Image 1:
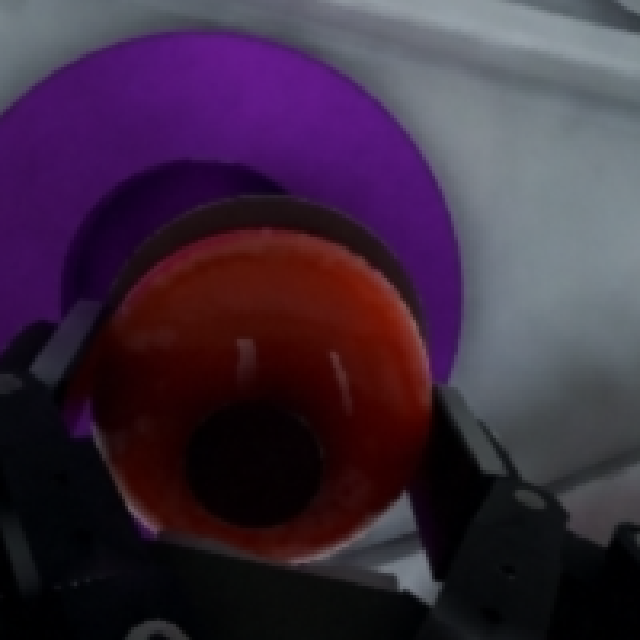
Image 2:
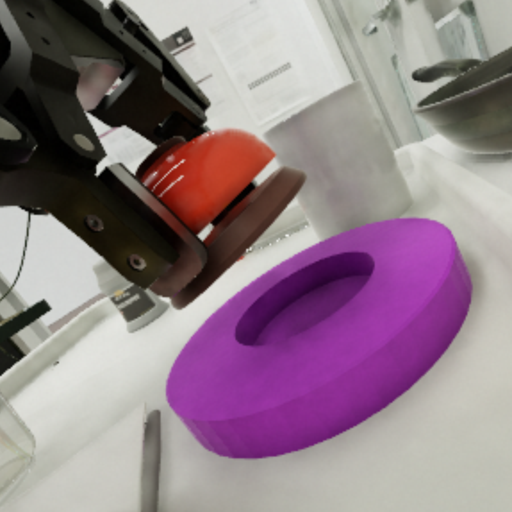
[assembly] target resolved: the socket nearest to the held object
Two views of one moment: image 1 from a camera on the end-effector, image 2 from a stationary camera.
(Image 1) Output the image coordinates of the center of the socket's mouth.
(198, 295)
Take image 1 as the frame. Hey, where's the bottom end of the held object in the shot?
(265, 351)
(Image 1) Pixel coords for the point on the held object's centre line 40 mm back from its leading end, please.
(257, 462)
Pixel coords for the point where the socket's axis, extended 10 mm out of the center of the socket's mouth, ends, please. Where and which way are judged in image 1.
(194, 300)
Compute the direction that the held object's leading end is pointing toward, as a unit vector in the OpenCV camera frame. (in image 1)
[-0.03, -0.23, 0.97]
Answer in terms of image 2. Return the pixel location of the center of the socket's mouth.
(302, 293)
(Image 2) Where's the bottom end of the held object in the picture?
(243, 241)
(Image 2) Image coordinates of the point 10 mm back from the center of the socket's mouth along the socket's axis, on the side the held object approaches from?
(292, 276)
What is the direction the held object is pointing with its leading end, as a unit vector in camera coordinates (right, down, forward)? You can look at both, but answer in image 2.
[0.69, 0.68, 0.25]
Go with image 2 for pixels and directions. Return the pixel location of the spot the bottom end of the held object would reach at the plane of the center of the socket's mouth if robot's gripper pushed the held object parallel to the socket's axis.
(290, 318)
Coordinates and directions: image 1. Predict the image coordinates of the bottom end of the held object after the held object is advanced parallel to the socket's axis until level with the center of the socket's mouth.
(268, 323)
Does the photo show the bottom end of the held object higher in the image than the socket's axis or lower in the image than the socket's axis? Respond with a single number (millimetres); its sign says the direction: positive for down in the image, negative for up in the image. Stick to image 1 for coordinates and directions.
+8
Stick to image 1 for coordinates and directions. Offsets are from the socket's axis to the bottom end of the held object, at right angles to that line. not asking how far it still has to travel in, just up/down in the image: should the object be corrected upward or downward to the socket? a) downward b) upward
b
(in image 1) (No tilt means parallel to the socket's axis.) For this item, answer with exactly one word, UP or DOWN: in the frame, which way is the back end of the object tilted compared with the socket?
DOWN
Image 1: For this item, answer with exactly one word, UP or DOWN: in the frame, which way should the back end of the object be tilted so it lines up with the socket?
UP
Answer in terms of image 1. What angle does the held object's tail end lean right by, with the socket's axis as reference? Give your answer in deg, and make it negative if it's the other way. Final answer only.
-1
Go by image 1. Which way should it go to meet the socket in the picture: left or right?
Left
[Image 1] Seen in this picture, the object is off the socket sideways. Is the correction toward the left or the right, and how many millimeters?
Toward the left, 19 mm
